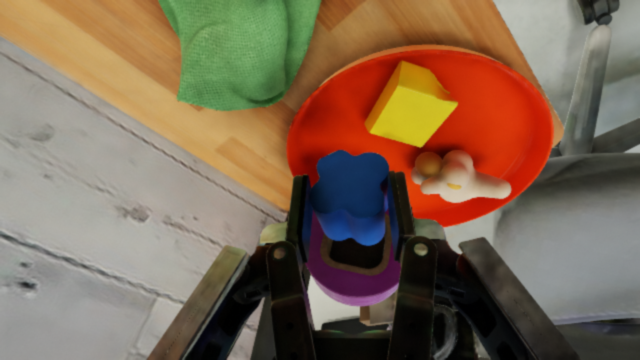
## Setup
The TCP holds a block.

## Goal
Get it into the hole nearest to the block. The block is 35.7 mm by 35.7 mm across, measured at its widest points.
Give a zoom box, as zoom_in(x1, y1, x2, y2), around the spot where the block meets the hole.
zoom_in(290, 160, 420, 290)
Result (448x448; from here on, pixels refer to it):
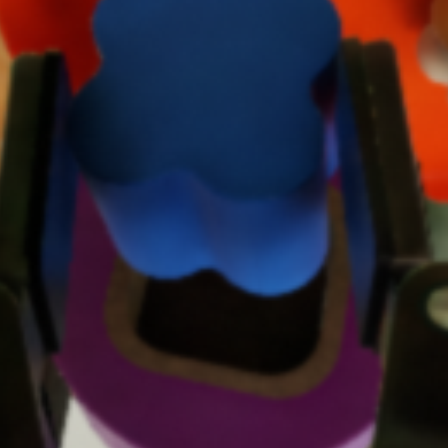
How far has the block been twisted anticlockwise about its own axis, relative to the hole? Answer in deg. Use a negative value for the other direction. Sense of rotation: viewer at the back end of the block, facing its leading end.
1
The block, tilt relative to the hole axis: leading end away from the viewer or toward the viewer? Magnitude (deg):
0°
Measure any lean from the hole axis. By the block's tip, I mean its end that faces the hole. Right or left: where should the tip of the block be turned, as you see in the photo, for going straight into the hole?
left
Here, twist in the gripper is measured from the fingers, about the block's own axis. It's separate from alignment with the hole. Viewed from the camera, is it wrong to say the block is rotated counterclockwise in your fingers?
Yes
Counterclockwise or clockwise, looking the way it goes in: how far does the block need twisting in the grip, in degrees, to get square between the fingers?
counterclockwise, 12 degrees
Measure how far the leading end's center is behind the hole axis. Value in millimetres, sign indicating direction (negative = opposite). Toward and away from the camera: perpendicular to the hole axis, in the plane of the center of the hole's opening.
4
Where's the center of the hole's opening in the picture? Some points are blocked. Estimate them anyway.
(231, 269)
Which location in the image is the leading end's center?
(227, 185)
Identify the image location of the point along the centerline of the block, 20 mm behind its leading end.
(216, 134)
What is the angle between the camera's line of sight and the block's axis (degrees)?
23
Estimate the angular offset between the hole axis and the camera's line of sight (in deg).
19
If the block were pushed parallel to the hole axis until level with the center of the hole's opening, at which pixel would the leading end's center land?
(228, 250)
